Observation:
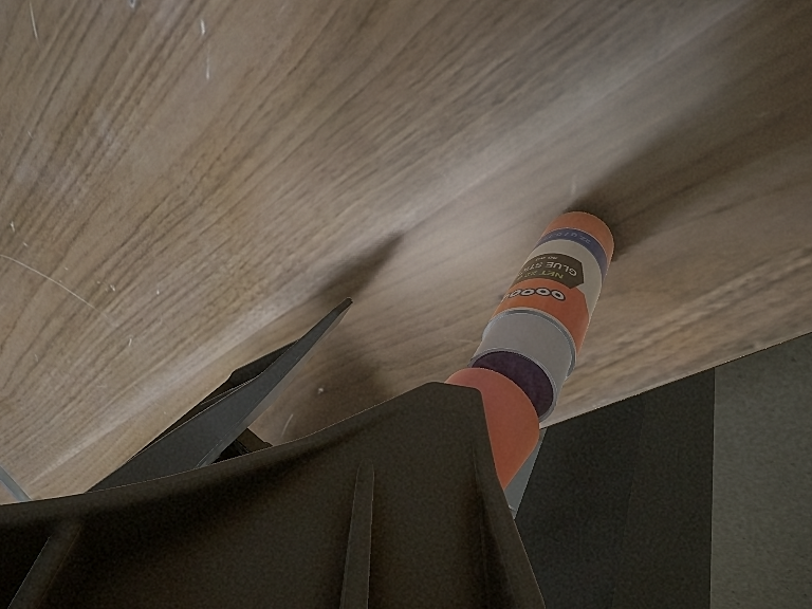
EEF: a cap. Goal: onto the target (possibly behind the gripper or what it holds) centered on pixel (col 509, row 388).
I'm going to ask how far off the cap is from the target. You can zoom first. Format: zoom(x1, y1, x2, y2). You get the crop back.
zoom(400, 290, 630, 520)
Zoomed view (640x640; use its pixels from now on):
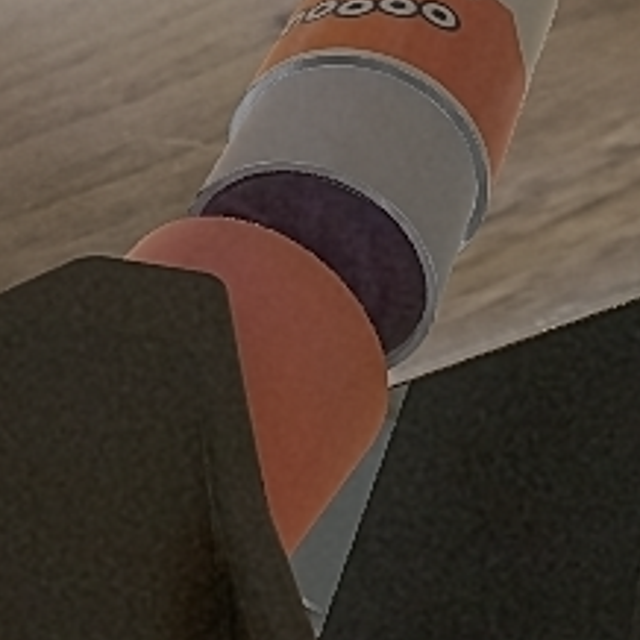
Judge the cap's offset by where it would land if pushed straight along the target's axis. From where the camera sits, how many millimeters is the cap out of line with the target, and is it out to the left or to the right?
1.8 mm, to the left
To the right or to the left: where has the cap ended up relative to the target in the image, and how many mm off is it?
To the left, 1.8 mm
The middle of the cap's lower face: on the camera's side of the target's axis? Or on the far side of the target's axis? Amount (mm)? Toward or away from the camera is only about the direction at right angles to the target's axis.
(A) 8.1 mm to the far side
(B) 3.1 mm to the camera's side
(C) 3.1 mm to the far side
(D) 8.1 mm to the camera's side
C
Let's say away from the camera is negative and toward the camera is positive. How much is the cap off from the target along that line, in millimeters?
-3.1 mm
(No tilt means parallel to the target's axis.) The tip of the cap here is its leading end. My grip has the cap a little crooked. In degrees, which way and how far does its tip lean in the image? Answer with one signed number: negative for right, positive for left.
-10°
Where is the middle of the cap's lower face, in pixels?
(247, 348)
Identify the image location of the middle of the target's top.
(304, 275)
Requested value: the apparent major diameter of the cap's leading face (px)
308 px
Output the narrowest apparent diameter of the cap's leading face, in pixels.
219 px
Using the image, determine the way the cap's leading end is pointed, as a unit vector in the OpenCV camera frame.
[0.54, -0.39, 0.74]
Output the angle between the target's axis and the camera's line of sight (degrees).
39 degrees
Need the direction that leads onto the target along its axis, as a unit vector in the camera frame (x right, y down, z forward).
[0.39, -0.46, 0.80]
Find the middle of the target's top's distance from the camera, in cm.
16.9 cm
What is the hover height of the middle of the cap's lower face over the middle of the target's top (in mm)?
9.2 mm
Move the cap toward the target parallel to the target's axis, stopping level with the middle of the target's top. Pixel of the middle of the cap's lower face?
(275, 290)
